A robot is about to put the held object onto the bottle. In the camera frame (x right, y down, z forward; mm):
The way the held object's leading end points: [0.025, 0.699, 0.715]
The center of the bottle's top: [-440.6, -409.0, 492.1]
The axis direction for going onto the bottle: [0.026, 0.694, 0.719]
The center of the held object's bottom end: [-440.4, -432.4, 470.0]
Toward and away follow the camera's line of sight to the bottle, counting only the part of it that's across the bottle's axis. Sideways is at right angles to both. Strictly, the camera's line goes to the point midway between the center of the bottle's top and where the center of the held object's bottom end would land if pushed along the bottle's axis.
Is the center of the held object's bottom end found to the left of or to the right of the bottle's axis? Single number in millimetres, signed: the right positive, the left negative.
1.7
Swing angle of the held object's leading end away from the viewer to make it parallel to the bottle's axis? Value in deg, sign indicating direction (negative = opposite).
0
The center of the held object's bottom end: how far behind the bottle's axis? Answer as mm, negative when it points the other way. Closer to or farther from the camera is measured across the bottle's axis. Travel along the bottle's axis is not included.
0.6
